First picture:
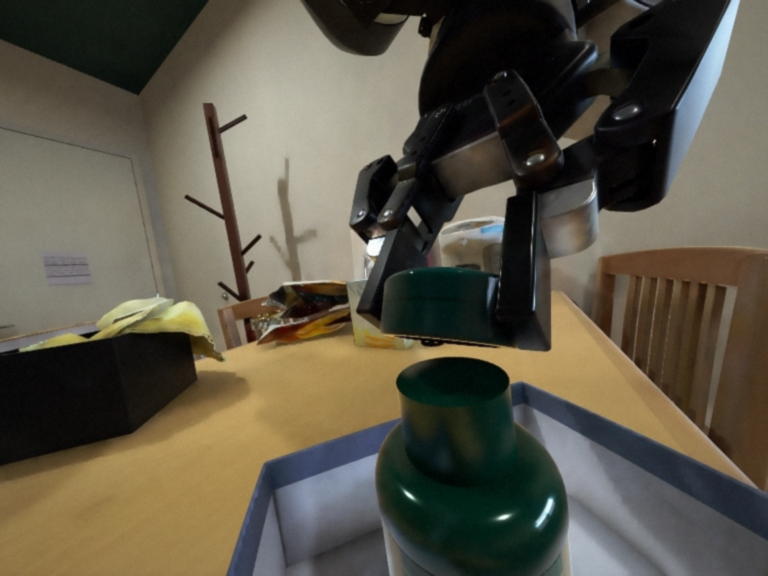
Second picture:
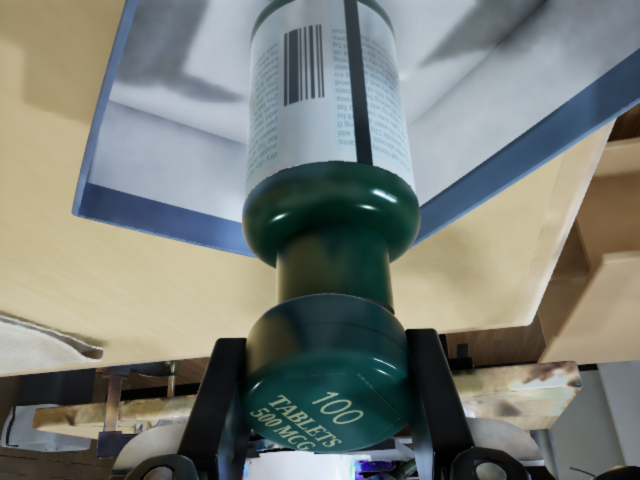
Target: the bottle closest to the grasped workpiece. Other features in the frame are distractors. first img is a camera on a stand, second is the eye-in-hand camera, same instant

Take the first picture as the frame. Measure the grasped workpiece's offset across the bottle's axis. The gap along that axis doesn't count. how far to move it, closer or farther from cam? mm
closer, 4.6 mm
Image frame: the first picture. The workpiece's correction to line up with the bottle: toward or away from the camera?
Toward
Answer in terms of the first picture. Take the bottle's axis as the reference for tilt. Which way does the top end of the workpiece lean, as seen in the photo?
Right
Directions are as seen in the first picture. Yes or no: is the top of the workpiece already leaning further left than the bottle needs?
no
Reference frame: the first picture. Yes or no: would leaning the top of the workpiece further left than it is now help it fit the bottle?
yes
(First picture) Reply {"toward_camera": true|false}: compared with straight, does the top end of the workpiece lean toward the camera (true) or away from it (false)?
{"toward_camera": false}
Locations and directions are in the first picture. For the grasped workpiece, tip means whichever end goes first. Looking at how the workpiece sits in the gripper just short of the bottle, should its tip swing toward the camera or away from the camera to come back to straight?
Its tip should swing 19° away from the camera.
